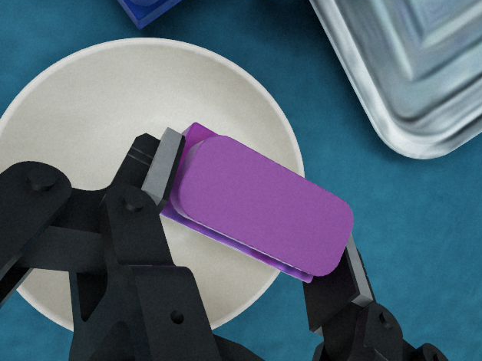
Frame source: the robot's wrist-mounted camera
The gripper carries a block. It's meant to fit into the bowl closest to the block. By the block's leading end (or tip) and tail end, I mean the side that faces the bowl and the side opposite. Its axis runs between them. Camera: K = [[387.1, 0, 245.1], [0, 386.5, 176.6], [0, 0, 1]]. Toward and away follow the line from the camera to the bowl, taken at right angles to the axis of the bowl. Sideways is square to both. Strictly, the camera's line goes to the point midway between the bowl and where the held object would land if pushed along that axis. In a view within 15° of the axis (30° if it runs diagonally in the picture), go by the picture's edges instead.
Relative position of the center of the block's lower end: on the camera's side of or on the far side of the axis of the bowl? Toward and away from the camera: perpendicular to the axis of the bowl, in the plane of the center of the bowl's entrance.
Far side

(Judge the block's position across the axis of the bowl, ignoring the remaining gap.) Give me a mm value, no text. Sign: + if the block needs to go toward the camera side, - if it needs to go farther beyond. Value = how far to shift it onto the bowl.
13.1

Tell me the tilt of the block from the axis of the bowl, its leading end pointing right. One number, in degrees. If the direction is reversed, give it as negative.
-11.7

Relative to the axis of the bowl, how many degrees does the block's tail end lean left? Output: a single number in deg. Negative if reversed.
-11.7

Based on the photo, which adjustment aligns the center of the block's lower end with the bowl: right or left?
Left

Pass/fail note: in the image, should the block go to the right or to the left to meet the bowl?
To the left

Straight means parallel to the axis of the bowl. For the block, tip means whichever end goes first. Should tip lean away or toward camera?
toward

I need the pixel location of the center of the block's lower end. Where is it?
[235, 205]

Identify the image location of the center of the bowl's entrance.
[158, 202]

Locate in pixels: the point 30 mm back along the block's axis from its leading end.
[267, 208]

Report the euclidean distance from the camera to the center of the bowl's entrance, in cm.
15.1 cm

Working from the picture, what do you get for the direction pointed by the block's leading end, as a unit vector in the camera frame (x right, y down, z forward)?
[-0.36, 0.04, 0.93]

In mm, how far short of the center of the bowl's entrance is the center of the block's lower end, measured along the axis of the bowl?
Can't tell exactly when looking along the axis: roughly 3 to 19 mm. A side view would help.

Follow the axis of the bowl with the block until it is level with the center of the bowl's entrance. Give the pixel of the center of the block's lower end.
[232, 201]
